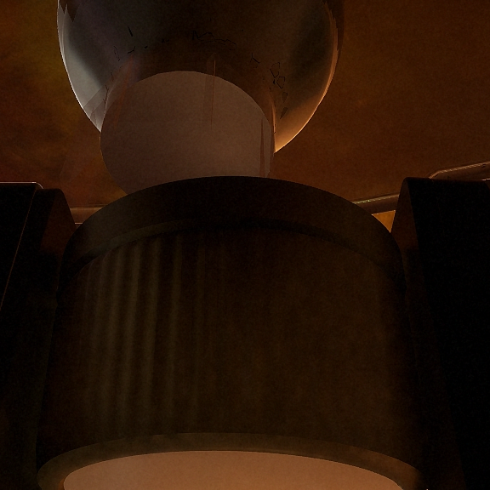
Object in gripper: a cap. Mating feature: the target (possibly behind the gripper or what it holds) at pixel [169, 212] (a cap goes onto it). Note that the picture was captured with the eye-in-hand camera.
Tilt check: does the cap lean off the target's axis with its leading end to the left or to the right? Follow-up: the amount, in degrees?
left, 2°
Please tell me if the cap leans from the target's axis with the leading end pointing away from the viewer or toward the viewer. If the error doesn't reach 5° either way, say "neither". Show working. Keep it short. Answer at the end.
If it were straight, the cap would be seen about 47° from end-on
It's seen about 59° from end-on
Its back end leans 59 - 47 = 12° away from the viewer, so its leading end points toward the viewer
So: toward
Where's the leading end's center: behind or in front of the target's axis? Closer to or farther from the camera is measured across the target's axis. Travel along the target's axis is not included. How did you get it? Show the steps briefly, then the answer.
Leading end at [229, 287], target at [169, 212]
Gap along the axis ≈ 17.3 mm
Pushed straight on, it lands at [231, 180]
Its miss has a component of 37.2 px toward the viewer
Scale that way ≈ 6.41 px/mm
Offset = 37.2 / 6.41 = 5.8 mm
So: in front
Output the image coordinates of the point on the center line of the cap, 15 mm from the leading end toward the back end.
[228, 438]
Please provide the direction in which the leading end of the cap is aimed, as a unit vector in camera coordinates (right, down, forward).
[0.04, -0.82, 0.56]
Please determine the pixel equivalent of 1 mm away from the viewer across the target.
6.1
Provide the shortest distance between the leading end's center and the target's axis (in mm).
9.3 mm
